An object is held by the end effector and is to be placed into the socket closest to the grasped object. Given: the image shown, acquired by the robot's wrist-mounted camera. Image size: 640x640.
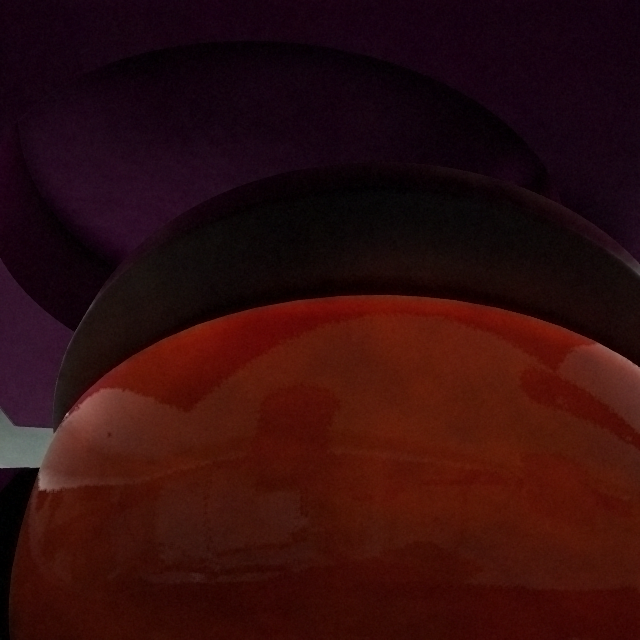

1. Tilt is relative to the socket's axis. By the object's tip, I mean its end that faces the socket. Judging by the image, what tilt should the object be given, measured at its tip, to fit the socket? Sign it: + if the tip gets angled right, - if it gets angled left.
-2°
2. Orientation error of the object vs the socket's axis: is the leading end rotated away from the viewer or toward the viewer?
Away
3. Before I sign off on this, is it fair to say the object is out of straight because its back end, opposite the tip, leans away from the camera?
No
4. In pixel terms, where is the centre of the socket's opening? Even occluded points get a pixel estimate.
(278, 276)
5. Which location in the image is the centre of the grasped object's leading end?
(371, 444)
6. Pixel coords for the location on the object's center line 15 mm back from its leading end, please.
(371, 550)
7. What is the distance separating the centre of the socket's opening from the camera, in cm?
9.4 cm
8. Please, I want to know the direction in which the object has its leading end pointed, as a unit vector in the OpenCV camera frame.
[0.06, -0.58, 0.81]
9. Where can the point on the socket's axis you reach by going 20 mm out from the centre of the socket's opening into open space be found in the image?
(268, 411)
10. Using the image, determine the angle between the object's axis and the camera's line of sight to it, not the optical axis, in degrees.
46
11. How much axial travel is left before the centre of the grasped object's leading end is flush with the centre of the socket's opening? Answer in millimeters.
23.7 mm
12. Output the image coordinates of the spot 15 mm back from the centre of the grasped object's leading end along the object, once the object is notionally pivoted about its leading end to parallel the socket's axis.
(372, 575)
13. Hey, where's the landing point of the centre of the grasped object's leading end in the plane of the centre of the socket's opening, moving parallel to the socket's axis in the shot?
(369, 281)
